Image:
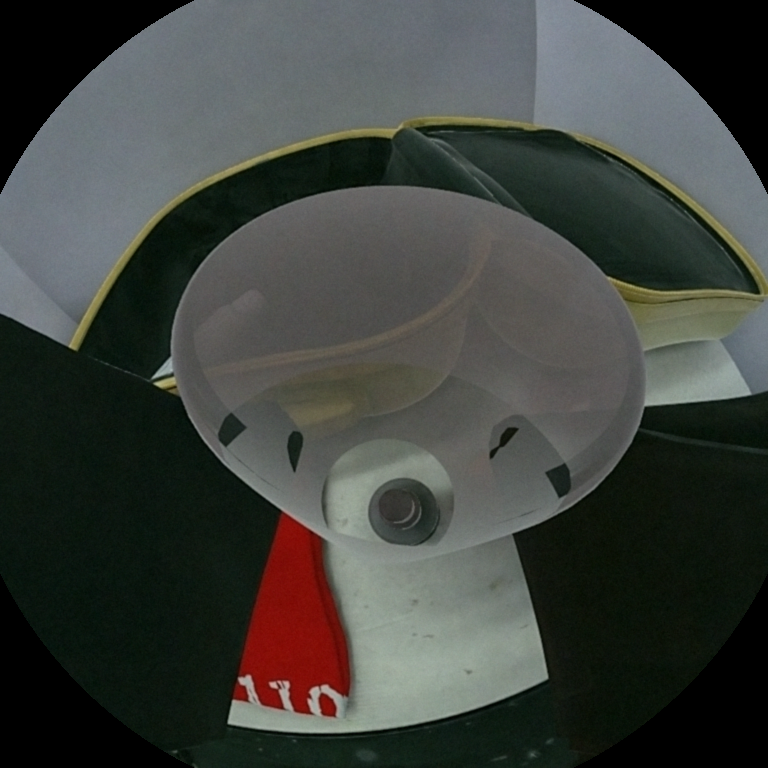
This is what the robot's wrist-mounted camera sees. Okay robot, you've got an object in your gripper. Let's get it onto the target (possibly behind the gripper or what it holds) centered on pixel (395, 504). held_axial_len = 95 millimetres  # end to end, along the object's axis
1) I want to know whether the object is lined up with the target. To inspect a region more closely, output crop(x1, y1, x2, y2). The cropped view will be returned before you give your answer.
crop(320, 400, 500, 580)
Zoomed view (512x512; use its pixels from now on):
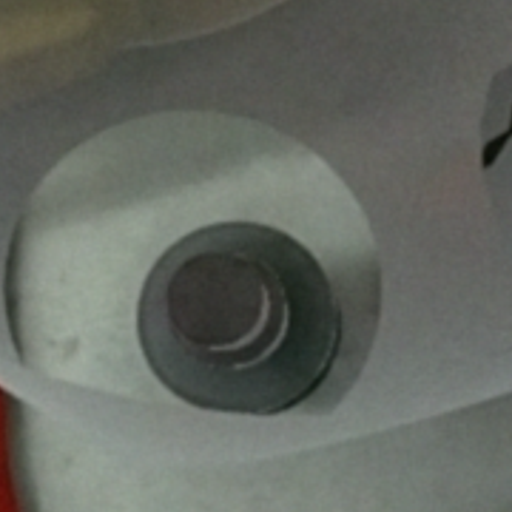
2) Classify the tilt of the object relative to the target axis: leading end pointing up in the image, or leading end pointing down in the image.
down
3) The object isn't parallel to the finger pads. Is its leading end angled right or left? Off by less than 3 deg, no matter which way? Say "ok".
ok
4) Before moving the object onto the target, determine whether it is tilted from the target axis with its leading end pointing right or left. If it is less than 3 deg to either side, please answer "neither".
left
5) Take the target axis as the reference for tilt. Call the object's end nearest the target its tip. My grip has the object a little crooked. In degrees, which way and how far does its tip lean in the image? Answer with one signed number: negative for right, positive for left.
10°
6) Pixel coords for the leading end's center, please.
(194, 281)
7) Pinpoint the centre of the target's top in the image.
(213, 298)
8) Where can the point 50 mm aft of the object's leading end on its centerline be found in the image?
(219, 127)
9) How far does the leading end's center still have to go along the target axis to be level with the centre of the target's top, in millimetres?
Unclear from nearly end-on: roughly 19 to 34 mm. A side view would help.
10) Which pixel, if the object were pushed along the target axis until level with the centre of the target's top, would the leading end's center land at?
(214, 298)
